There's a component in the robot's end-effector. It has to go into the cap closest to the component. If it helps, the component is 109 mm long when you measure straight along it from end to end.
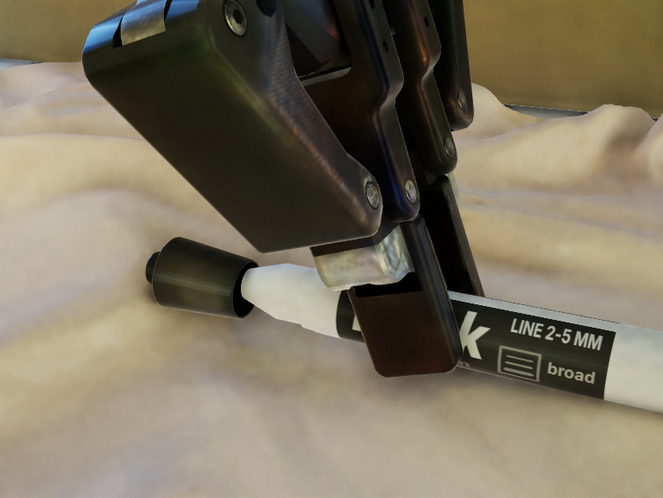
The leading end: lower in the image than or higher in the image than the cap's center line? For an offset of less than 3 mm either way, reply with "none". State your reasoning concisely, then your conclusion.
Leading end at (248, 283), cap at (246, 289)
Gap along the axis ≈ 0.5 mm
Pushed straight in, it lands at (246, 283)
Its miss has a component of 6.2 px toward the top of the picture
Scale that way ≈ 3.86 px/mm
Offset = 6.2 / 3.86 = 1.6 mm
Final answer: none
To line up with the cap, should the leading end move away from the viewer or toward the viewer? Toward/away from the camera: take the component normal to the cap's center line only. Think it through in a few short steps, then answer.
Leading end at (248, 283), cap at (246, 289)
Gap along the axis ≈ 0.5 mm
Pushed straight in, it lands at (246, 283)
Its miss has a component of 1.6 px toward the viewer
Scale that way ≈ 1.72 px/mm
Offset = 1.6 / 1.72 = 0.9 mm
Final answer: Away
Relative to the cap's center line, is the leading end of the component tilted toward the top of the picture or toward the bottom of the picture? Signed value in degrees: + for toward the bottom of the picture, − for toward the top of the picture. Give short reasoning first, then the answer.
Leading end at (248, 283)
50 mm back along its center line: (431, 323)
If it were straight, that would be at (431, 326)
The difference has a component of 3.3 px toward the top of the picture
At about 4.19 px/mm, that's 3.3 / 4.19 = 0.8 mm
Its back end leans asin(0.8 / 50) = 1° that way, so its leading end points toward the bottom of the picture
Final answer: 1
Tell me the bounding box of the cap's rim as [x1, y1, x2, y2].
[232, 262, 260, 317]
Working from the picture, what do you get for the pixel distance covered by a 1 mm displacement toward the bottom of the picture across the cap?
3.9
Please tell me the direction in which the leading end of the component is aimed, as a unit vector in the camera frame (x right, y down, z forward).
[-0.91, -0.18, 0.37]
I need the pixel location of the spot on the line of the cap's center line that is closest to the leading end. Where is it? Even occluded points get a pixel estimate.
(248, 290)
